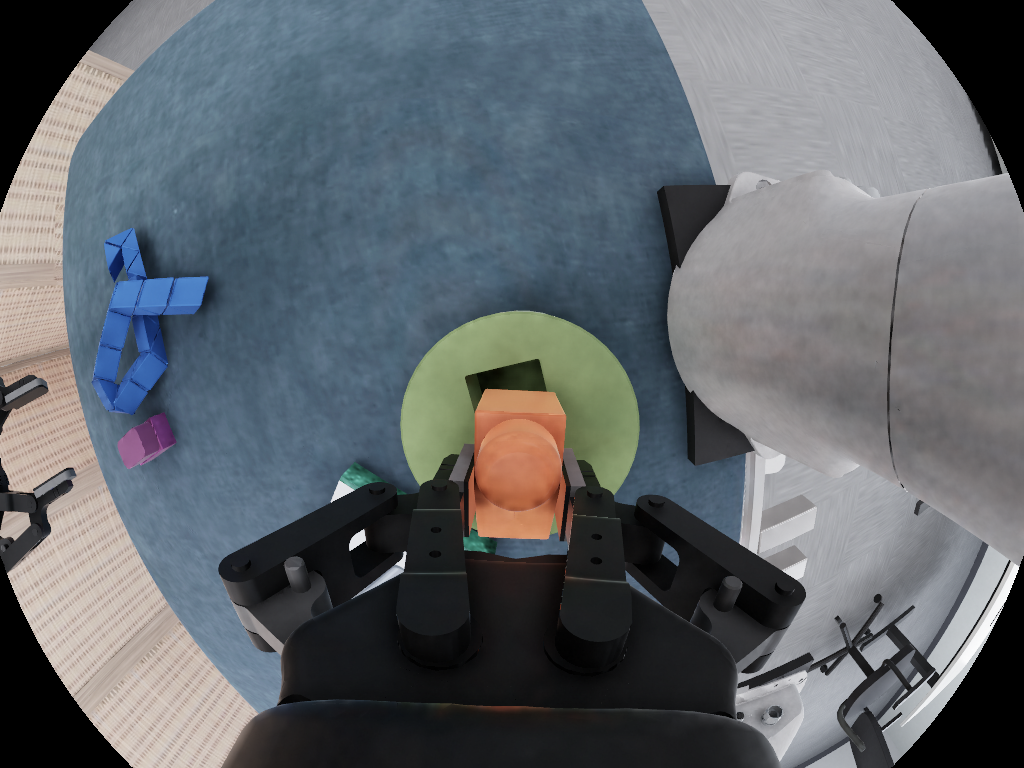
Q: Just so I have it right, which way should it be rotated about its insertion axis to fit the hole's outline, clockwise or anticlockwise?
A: Anticlockwise

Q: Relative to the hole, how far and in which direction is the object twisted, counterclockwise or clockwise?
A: It's twisted 16° clockwise.

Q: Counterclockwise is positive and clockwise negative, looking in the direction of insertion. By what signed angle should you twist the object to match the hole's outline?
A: +16°

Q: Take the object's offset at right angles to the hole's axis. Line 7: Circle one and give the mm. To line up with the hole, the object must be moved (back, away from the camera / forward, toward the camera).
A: Forward, toward the camera, 9.6 mm

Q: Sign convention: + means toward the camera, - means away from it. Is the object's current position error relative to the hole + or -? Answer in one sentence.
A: The error is -.

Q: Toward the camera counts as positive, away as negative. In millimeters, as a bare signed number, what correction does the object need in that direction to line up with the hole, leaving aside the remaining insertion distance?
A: 9.6
